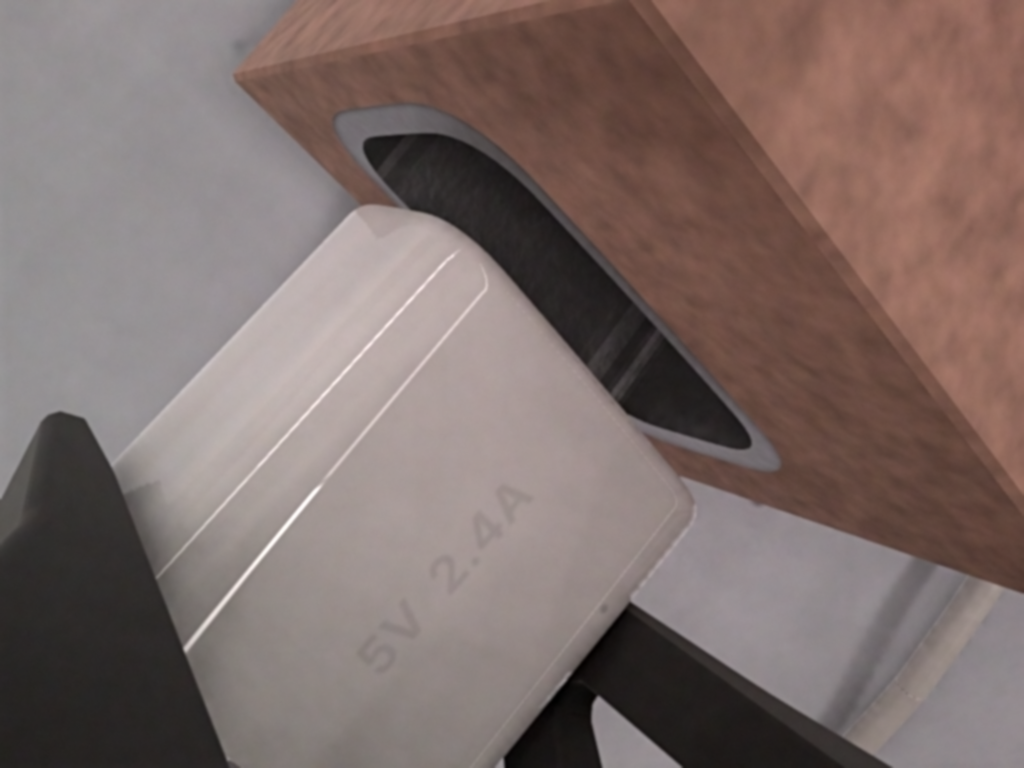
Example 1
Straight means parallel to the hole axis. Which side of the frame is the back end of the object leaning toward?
Left
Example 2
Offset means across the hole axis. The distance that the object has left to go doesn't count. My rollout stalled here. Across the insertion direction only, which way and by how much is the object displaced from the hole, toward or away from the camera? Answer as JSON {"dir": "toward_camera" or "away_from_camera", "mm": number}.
{"dir": "away_from_camera", "mm": 1.4}
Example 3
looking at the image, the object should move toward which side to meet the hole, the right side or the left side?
the left side
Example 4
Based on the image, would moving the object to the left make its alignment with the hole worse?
No
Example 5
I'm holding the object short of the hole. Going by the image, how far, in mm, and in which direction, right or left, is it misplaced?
1.9 mm, right
